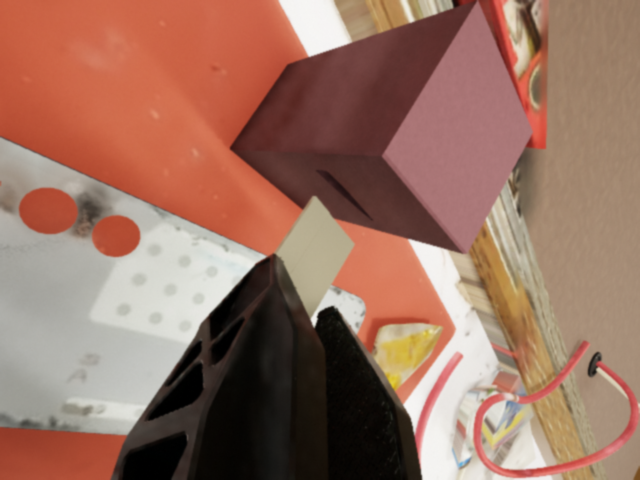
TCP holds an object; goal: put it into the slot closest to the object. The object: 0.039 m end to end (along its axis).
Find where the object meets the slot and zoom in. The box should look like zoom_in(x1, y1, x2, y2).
zoom_in(270, 140, 450, 320)
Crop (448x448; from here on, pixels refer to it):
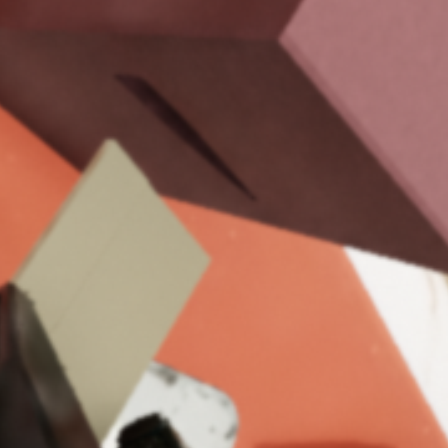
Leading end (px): (163, 202)
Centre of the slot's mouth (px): (195, 142)
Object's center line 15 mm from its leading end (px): (89, 319)
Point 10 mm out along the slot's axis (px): (146, 220)
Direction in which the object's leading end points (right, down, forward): [0.50, -0.79, 0.36]
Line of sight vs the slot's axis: 73 degrees
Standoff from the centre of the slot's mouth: 7.8 mm
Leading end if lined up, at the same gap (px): (157, 202)
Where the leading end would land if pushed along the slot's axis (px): (201, 140)

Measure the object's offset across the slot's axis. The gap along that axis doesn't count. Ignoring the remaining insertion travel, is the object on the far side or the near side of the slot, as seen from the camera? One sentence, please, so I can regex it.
It is on the near side.

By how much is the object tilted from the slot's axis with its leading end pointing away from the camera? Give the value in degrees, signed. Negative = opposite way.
13

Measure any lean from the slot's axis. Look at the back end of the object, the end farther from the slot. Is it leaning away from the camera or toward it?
Toward it
